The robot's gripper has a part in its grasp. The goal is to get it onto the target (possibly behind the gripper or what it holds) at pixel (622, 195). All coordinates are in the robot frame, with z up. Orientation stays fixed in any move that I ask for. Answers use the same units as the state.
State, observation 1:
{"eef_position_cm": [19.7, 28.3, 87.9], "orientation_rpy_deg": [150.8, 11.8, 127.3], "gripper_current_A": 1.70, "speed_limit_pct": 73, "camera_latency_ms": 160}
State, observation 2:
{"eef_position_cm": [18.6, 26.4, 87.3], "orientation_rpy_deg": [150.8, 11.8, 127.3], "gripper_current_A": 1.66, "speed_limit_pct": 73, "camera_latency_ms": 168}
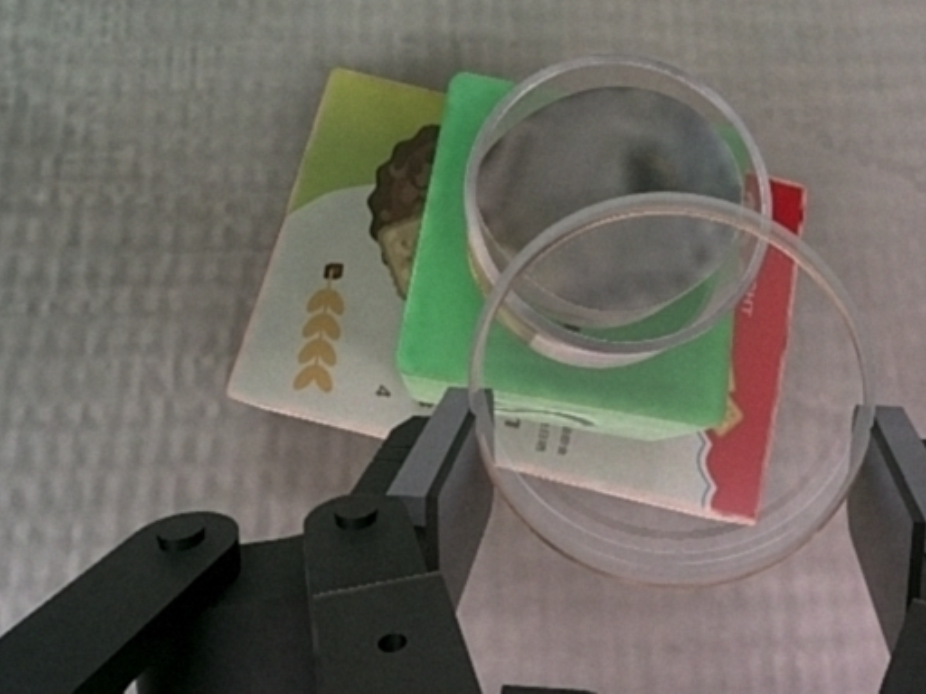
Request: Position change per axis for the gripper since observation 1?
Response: [-1.1, -1.9, -0.6]
